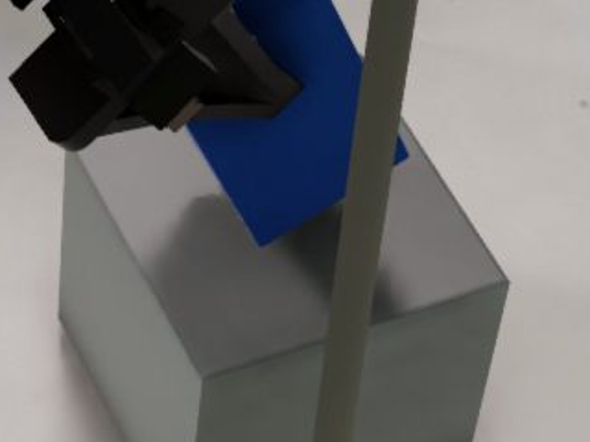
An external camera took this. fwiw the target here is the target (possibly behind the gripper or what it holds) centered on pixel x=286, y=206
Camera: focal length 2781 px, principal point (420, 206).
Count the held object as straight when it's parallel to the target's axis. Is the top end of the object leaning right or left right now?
Left
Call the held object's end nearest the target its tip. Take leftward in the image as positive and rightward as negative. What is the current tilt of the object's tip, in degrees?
-24°
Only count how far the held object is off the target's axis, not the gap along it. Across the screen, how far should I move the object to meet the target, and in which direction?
1.7 mm to the left
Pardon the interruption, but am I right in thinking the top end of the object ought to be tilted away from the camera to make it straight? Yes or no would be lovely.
Yes
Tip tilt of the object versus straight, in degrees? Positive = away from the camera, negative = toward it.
+6°
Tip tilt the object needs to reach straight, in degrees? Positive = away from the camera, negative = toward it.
-6°
